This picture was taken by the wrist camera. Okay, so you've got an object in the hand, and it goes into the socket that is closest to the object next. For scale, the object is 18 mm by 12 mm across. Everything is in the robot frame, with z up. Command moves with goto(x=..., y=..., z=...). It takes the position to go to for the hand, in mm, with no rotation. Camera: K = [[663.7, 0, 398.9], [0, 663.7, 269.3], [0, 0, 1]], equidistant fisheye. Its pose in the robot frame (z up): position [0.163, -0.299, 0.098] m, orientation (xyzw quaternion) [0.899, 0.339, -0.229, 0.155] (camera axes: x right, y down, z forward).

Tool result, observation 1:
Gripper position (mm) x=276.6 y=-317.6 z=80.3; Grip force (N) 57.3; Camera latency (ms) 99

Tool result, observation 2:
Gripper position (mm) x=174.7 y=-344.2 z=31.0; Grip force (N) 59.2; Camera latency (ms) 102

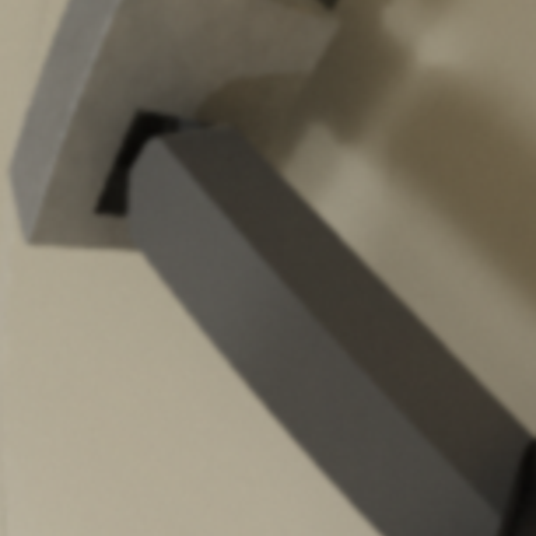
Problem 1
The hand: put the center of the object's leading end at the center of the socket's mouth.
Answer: goto(x=170.6, y=-348.0, z=29.2)
